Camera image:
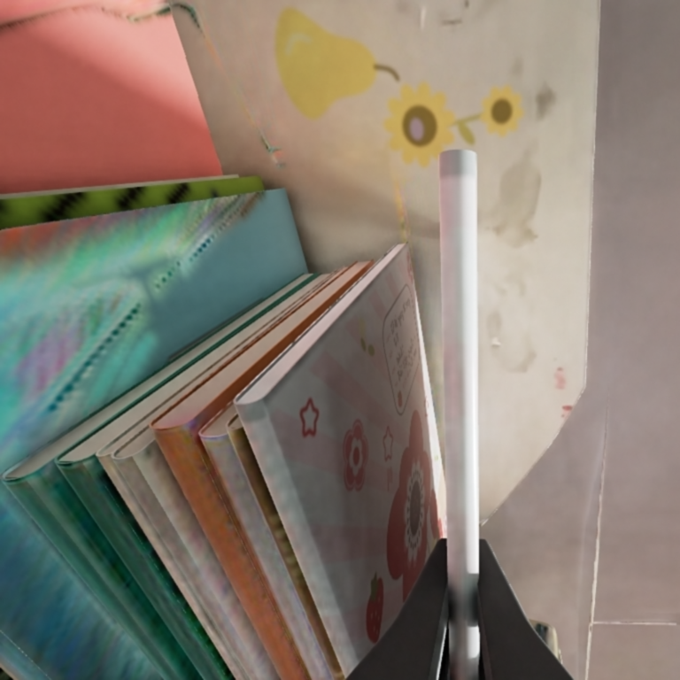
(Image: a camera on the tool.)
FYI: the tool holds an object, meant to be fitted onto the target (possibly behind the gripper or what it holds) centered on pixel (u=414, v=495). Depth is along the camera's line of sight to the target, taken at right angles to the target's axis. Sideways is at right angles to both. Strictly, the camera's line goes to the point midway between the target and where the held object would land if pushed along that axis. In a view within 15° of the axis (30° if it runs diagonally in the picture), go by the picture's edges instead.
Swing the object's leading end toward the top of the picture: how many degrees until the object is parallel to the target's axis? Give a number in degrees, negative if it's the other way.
-1.2
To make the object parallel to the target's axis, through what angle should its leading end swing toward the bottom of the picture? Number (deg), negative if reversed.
1.2
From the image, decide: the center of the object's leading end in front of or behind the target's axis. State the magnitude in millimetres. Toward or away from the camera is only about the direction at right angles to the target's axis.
Can't tell exactly from this view: somewhere between 34.0 mm in front and 24.0 mm in front. I'd look again from closer, or from another side.
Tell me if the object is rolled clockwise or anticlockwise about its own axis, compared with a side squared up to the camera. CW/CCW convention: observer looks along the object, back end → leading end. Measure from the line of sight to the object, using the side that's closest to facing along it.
Anticlockwise
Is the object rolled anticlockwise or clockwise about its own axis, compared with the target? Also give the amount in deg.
14.6° clockwise
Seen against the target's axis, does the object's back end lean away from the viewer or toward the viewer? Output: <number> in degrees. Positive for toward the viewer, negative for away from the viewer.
-5.2
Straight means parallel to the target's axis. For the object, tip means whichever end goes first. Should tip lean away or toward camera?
away
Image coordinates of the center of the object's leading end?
[456, 490]
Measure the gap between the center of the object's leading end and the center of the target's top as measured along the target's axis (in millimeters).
23.6
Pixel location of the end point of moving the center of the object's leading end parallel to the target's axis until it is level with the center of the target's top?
[399, 491]
